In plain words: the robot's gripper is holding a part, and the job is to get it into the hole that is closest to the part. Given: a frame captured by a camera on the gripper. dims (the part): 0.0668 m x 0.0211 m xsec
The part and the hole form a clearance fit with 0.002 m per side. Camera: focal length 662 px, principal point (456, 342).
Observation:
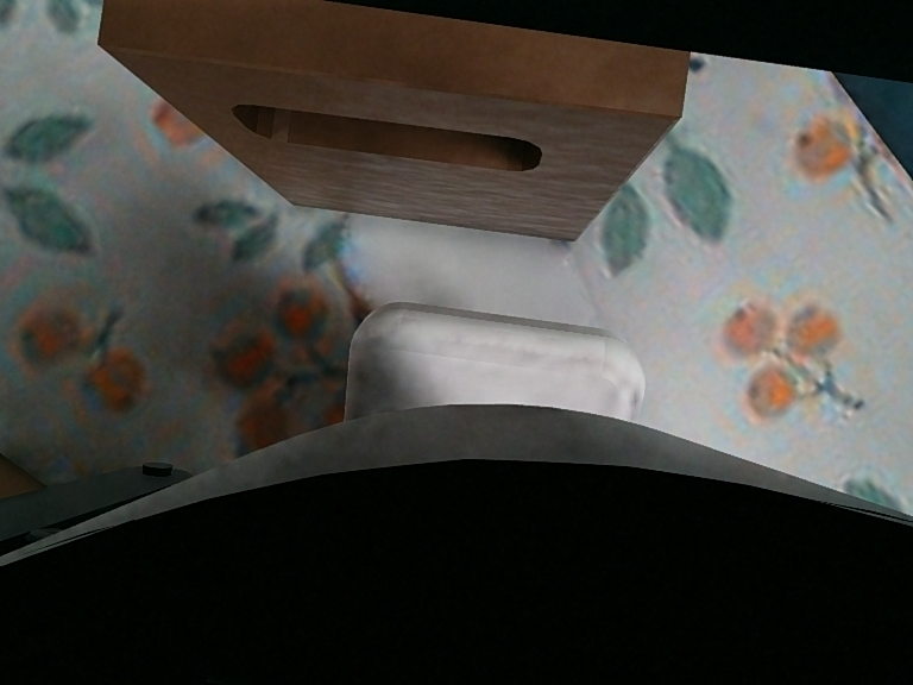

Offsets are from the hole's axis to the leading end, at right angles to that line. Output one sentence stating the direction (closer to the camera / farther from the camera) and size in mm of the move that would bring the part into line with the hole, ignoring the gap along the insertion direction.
Move it 5.5 mm farther from the camera.
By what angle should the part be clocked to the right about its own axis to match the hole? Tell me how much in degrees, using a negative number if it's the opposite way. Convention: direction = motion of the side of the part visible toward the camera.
0
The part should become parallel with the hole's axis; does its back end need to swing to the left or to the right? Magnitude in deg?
left, 1°
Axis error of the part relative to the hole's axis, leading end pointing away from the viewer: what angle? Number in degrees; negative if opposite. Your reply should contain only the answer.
-18
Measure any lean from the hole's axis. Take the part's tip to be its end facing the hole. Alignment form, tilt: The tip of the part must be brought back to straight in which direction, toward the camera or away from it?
The tip must be brought back 18° away from the camera.
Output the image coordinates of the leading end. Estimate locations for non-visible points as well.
(505, 318)
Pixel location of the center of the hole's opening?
(389, 140)
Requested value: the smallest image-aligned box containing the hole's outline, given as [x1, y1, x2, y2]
[234, 105, 542, 170]
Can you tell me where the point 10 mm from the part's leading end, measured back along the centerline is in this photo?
(498, 360)
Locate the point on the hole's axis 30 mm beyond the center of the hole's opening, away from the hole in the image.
(371, 268)
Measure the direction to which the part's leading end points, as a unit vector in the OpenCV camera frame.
[0.13, -0.95, -0.29]
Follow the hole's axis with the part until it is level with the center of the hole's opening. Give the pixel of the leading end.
(527, 153)
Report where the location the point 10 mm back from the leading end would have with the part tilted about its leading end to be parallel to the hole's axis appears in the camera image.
(499, 362)
